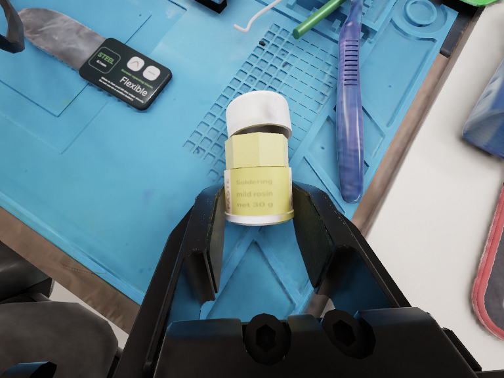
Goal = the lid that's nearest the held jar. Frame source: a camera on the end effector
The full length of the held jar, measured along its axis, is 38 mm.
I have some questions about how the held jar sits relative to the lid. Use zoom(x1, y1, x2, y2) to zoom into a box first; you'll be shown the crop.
zoom(130, 90, 330, 290)
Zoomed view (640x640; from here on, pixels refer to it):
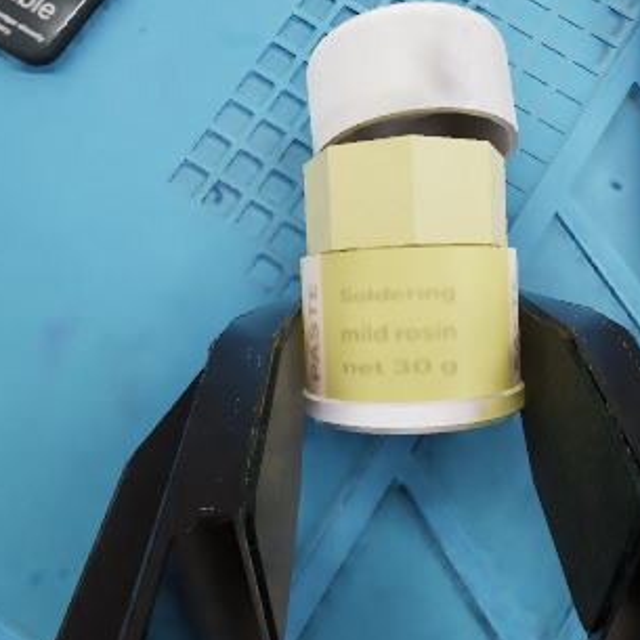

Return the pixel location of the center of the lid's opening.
[416, 159]

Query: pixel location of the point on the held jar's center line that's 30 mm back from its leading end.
[411, 357]

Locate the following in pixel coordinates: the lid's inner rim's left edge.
[323, 171]

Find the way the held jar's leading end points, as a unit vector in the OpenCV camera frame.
[-0.04, -1.00, -0.04]

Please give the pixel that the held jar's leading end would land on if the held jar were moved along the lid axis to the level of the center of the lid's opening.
[401, 134]

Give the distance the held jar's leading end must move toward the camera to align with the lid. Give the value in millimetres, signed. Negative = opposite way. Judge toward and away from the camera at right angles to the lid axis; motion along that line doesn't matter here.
-10

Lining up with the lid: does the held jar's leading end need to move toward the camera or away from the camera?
away

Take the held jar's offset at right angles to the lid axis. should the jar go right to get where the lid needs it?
yes

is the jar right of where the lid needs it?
no

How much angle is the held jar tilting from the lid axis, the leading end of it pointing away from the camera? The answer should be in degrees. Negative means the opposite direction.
-11.0

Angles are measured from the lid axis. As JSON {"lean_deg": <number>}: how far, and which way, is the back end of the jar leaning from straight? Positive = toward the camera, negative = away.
{"lean_deg": -11.0}
